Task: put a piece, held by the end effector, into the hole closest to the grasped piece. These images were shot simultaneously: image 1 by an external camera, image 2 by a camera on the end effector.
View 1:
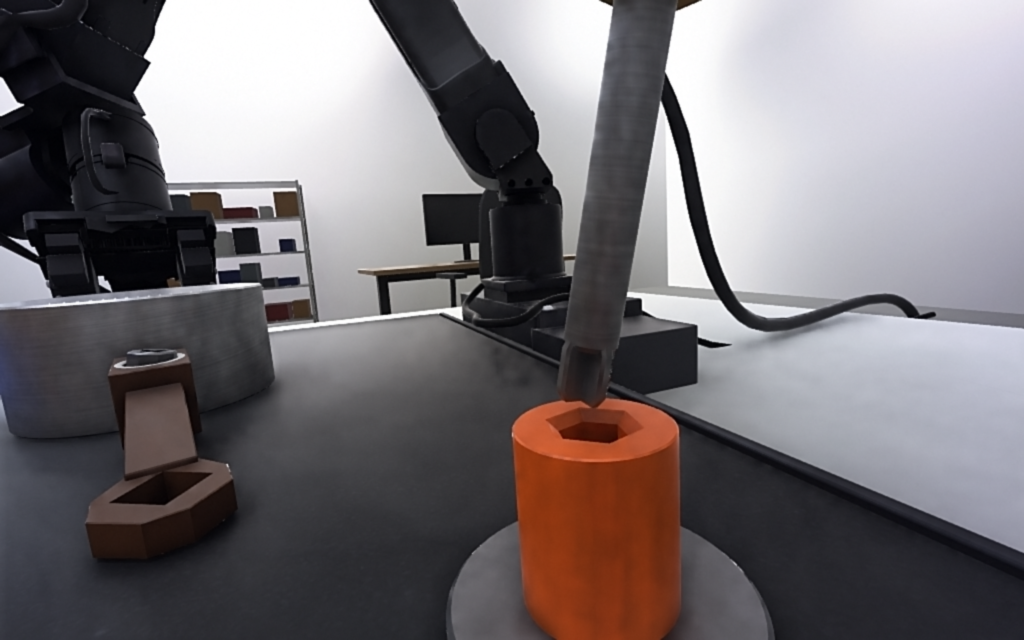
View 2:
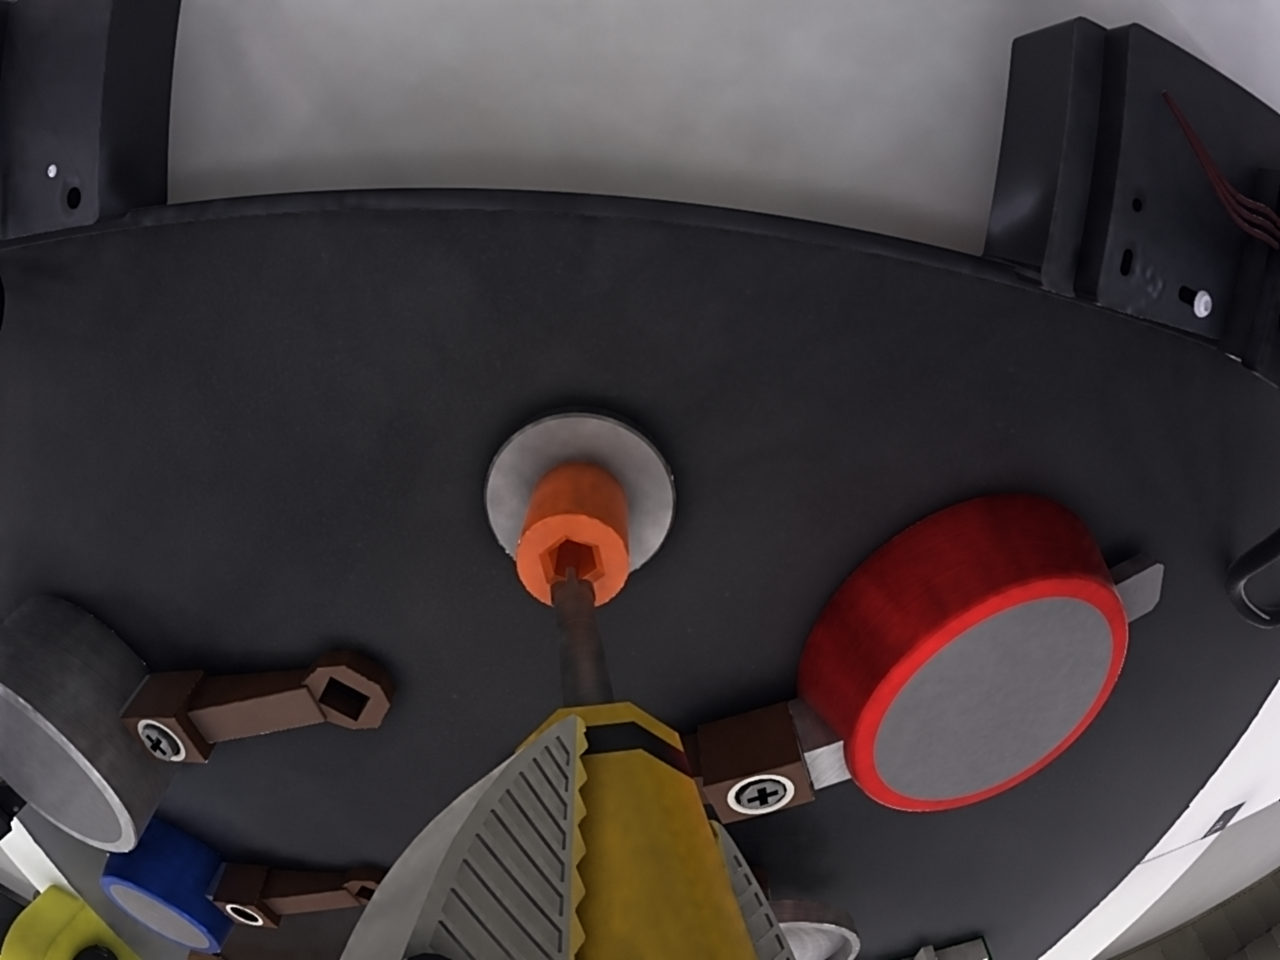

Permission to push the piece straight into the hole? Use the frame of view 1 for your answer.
Not yet. Swing the piece's back end 11 degrees to the left, pivoting on its leading end. Shift the piece 1.8 mm to the right and 1.2 mm away from the viewer. Then guide it straight in.

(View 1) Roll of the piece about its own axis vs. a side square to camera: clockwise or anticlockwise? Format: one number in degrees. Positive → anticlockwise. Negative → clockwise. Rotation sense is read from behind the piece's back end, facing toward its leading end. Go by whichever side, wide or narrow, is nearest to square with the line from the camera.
-5
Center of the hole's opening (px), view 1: (592, 423)
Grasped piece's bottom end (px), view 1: (581, 399)
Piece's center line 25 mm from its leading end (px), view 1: (605, 251)
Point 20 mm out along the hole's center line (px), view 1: (588, 308)
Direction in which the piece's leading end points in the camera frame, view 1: [-0.12, 0.97, 0.20]
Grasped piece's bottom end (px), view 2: (571, 583)
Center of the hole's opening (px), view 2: (572, 564)
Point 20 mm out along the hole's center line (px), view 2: (566, 613)
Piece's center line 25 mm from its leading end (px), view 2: (578, 635)
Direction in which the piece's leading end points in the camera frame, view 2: [-0.16, -0.28, 0.95]
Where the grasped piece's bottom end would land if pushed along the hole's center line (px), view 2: (572, 572)
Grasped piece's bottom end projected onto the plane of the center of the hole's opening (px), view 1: (582, 426)

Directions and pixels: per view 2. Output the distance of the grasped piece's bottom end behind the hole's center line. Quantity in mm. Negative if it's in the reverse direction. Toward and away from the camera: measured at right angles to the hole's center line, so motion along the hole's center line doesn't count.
2.1
